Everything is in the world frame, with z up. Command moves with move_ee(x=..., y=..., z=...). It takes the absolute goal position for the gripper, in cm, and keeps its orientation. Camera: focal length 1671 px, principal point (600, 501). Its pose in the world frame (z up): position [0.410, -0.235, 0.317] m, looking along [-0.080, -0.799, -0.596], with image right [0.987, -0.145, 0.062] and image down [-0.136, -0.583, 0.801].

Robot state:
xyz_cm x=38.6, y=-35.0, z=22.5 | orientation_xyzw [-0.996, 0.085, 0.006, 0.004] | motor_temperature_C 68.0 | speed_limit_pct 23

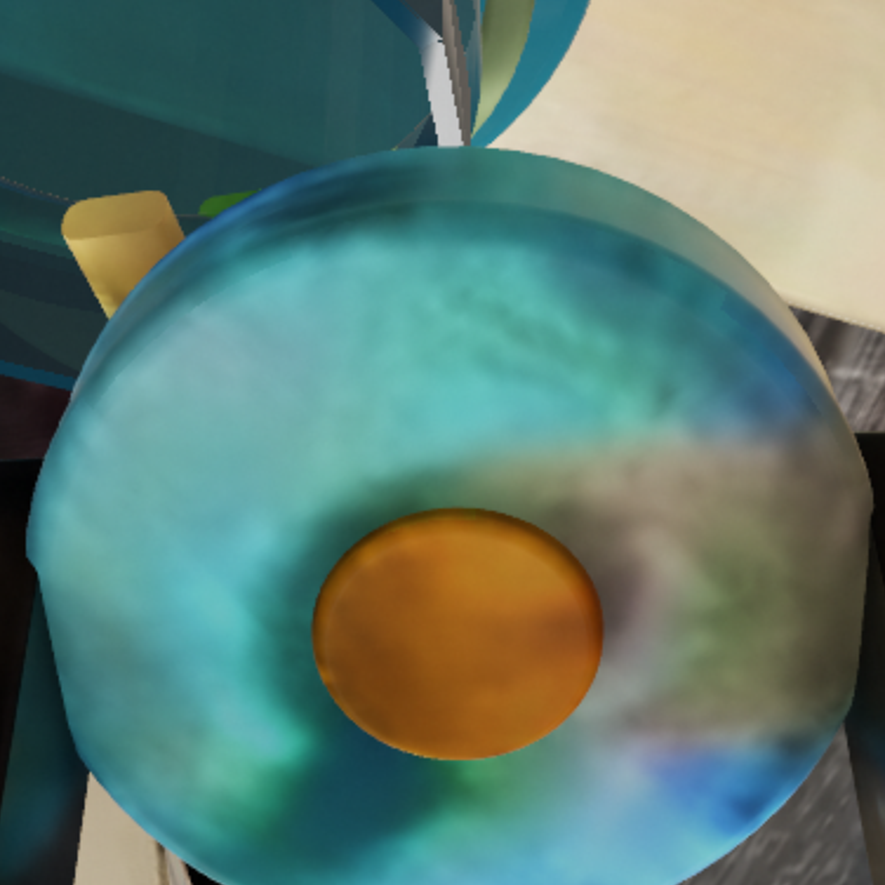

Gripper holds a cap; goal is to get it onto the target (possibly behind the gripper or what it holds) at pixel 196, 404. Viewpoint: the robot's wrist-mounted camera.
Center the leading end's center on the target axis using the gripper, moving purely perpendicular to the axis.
move_ee(x=36.2, y=-34.7, z=22.5)
